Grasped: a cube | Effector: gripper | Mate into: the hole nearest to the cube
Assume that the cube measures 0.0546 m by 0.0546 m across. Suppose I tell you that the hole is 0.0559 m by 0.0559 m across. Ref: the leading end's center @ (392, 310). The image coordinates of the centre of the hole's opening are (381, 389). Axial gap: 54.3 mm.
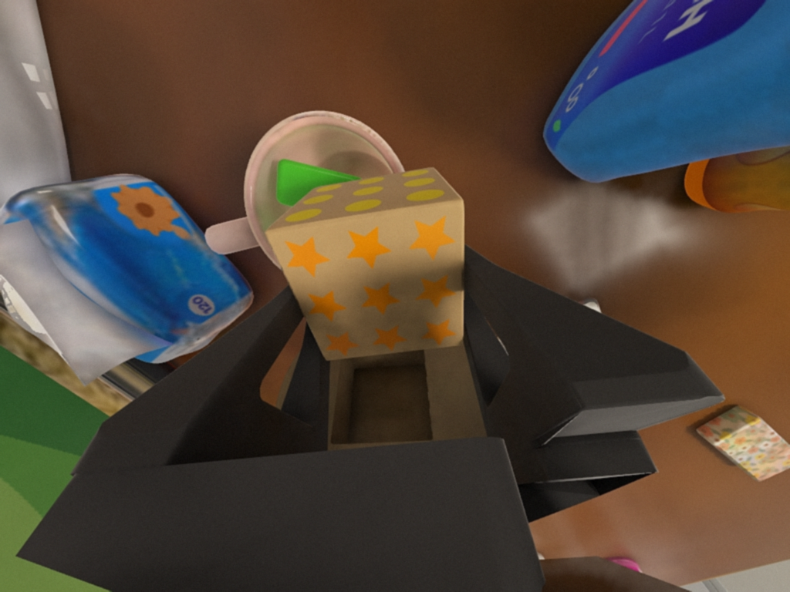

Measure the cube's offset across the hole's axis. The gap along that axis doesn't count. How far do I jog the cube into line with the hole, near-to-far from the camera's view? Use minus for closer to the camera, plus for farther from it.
-13.7 mm
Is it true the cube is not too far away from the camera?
No
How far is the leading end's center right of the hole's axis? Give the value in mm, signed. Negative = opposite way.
+19.3
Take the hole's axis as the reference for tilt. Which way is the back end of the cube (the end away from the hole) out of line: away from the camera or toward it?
Away from the camera
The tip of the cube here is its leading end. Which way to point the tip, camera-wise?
Away from the camera.
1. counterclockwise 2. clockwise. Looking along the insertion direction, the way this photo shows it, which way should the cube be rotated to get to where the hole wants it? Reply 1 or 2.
2
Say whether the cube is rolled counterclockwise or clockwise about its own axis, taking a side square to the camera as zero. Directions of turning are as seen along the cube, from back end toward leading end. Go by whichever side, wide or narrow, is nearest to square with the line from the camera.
clockwise
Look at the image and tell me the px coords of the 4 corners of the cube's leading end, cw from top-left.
(345, 287), (440, 274), (463, 346), (325, 362)
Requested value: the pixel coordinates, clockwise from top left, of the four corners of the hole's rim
(342, 350), (423, 344), (433, 440), (330, 444)
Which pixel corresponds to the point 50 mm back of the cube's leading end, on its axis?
(370, 204)
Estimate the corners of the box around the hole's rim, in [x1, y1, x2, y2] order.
[330, 344, 433, 444]
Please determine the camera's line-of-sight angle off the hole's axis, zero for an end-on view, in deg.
20°
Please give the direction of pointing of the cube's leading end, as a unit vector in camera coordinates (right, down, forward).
[0.15, 0.80, 0.57]
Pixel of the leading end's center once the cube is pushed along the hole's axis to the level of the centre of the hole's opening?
(403, 358)
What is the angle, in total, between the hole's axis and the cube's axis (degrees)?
16°
